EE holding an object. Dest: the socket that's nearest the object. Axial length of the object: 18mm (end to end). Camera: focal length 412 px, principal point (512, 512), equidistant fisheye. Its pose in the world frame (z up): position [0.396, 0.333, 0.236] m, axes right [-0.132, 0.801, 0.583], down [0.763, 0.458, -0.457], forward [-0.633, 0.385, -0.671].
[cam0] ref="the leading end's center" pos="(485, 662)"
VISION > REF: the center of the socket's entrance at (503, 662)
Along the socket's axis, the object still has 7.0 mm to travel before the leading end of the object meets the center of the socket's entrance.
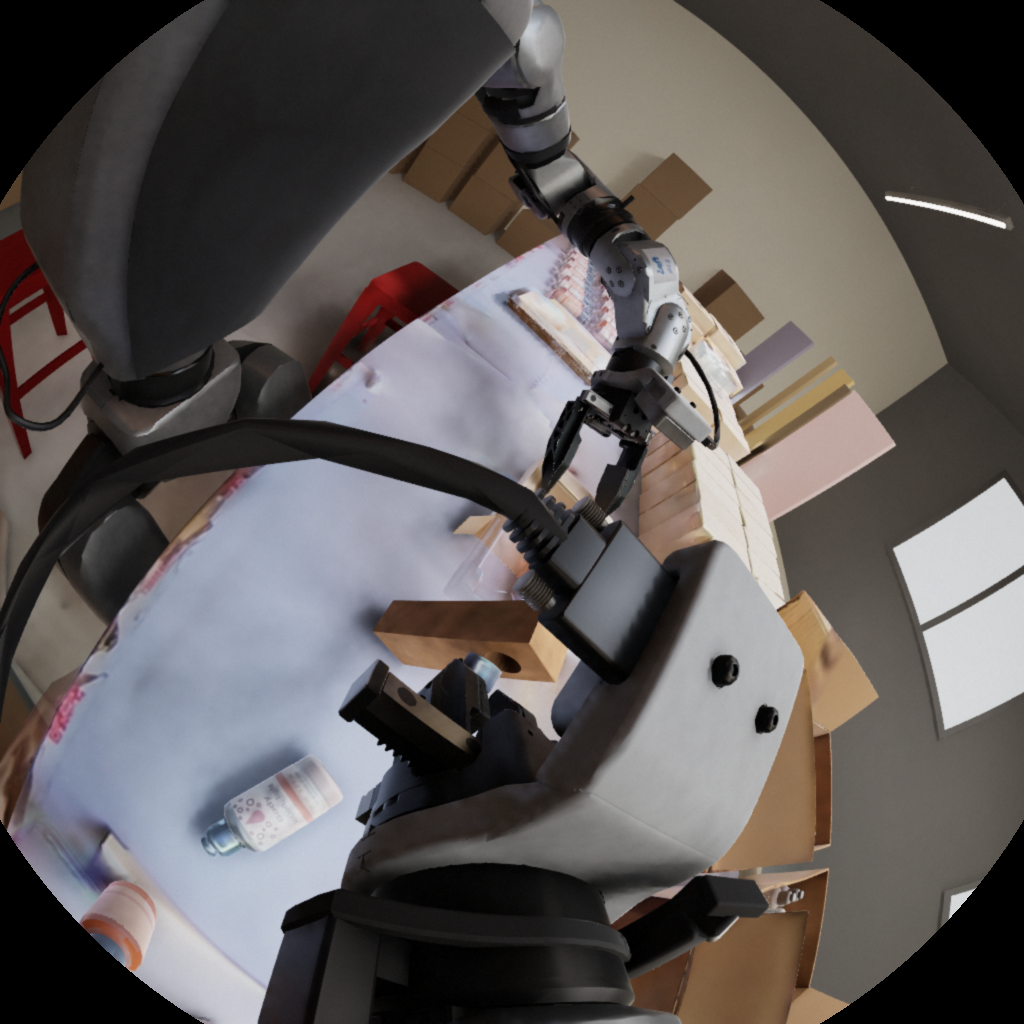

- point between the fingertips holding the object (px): (475, 679)
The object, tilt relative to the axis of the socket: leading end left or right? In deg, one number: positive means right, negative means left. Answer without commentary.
6
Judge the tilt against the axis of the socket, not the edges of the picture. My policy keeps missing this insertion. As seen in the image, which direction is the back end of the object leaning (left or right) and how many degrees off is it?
Left, 6 degrees
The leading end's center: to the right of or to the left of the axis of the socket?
left
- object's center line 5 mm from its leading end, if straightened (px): (480, 671)
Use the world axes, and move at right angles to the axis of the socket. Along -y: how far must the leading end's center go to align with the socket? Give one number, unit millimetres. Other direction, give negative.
-9
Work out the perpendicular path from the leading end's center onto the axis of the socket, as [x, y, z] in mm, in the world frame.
[2.6, 9.2, -2.7]
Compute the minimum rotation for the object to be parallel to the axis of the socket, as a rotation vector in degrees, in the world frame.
[-4, -14, 0]
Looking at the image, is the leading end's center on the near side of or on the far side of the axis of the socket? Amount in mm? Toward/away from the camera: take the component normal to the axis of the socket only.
near side, 7 mm
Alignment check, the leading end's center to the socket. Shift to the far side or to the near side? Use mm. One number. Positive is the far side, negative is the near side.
7
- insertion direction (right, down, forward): [0.35, -0.61, 0.72]
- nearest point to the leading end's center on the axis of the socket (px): (497, 674)
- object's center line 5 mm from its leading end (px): (479, 672)
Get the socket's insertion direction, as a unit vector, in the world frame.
[-0.96, 0.28, 0.00]
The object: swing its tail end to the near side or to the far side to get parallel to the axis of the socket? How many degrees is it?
near side, 13 deg
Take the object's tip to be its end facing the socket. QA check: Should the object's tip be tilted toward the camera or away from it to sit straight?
The tip should be tilted 13° away from the camera.
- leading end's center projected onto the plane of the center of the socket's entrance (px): (491, 650)
